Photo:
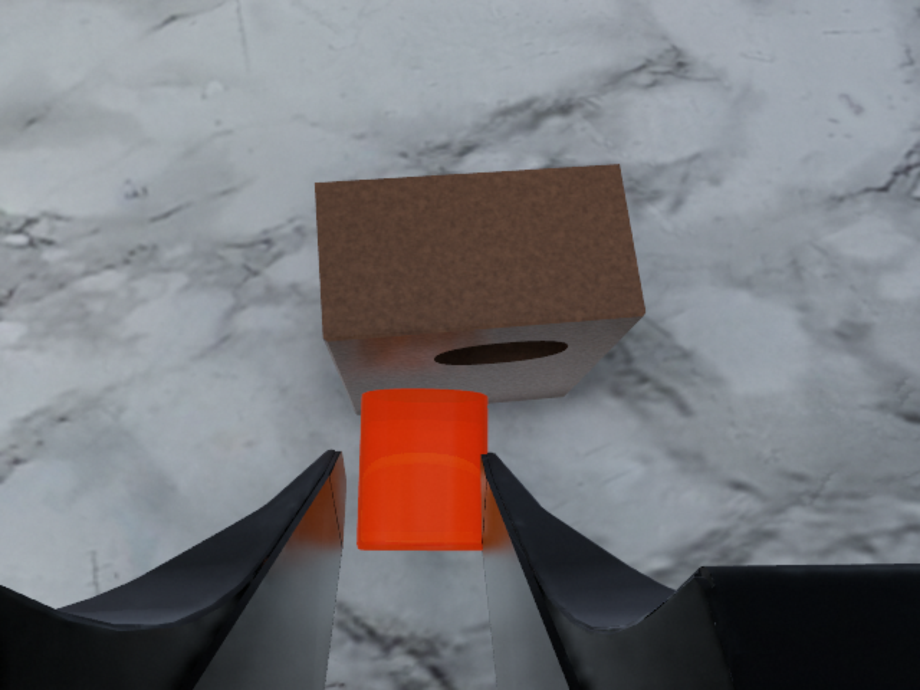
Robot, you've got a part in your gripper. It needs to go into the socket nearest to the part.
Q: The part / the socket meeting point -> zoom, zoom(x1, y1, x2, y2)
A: zoom(220, 220, 690, 690)
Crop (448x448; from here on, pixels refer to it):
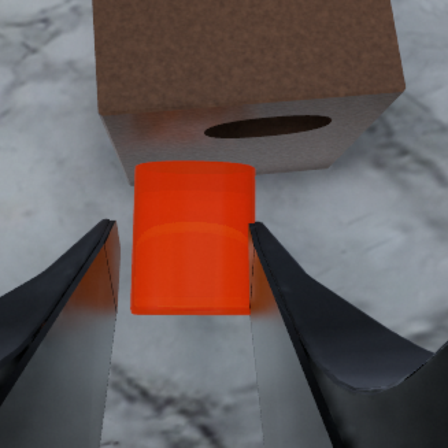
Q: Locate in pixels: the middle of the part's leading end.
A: (195, 167)
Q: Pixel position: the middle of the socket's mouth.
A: (268, 127)
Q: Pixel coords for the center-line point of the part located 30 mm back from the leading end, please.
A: (192, 310)
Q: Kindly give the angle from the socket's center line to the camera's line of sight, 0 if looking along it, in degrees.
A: 76°
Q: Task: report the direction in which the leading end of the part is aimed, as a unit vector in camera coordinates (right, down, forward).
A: [0.01, -0.96, 0.27]
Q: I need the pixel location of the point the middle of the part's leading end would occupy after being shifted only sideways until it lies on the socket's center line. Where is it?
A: (271, 156)
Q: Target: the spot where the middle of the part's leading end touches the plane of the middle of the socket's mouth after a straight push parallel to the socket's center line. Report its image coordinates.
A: (192, 138)
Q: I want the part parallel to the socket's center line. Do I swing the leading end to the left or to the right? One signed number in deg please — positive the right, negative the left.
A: -6
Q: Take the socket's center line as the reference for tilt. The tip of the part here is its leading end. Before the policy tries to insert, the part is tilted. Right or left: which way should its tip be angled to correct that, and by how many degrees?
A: Left, 6 degrees
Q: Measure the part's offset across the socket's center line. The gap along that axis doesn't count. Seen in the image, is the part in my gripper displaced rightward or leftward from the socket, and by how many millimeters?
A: Leftward, 16.6 mm
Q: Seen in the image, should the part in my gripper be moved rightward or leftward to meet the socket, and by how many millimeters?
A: Rightward, 16.6 mm
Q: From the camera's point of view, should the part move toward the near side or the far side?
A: Toward the near side.
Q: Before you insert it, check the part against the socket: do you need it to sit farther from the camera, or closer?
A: Closer
